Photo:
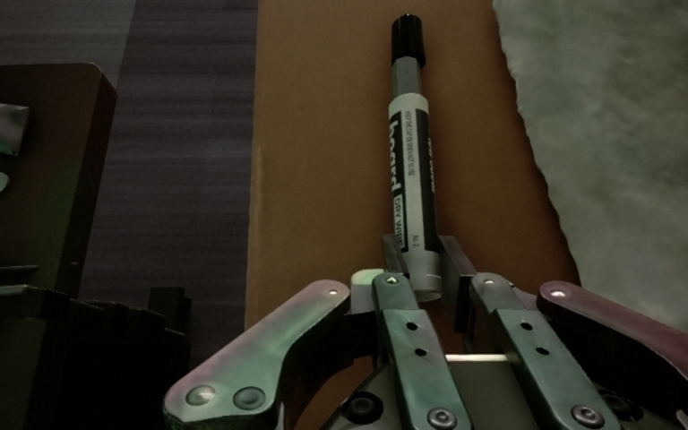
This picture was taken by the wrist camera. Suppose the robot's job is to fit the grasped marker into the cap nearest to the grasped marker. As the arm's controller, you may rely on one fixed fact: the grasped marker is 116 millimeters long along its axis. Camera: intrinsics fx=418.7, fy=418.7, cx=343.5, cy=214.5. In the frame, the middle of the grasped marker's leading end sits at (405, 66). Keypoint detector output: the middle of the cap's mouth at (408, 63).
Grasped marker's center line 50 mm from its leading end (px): (410, 151)
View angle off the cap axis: 48.5°
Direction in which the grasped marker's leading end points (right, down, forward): [0.01, -0.91, 0.40]
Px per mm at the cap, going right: 2.0
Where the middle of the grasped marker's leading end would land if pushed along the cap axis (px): (405, 60)
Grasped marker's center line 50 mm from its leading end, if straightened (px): (410, 153)
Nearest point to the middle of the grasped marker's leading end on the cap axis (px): (408, 68)

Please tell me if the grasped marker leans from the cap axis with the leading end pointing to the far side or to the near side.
Far side

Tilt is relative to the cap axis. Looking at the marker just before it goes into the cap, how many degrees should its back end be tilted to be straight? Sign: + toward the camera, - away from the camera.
-1.7°

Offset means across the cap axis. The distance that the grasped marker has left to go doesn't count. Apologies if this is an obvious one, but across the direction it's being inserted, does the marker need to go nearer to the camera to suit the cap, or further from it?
further

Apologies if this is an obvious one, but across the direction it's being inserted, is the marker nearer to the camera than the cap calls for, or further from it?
nearer

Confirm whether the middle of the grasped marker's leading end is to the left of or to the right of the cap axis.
Left

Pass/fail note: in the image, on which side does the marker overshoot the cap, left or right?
Left
